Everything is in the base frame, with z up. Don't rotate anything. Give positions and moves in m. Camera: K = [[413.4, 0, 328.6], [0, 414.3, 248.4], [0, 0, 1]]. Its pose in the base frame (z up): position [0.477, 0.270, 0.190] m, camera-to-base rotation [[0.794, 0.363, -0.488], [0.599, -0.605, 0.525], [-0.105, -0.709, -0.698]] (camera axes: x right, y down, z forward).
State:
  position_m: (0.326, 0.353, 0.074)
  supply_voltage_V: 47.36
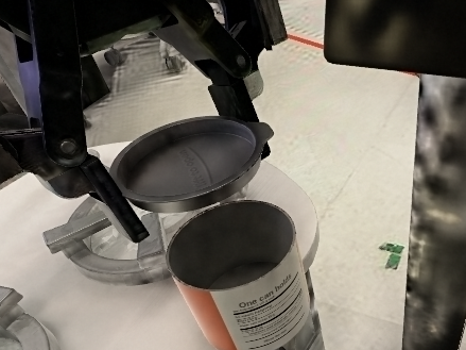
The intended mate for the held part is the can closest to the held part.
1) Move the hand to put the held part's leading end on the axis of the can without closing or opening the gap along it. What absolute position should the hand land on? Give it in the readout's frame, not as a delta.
(0.337, 0.352, 0.074)
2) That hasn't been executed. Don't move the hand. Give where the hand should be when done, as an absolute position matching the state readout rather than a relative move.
(0.326, 0.353, 0.074)
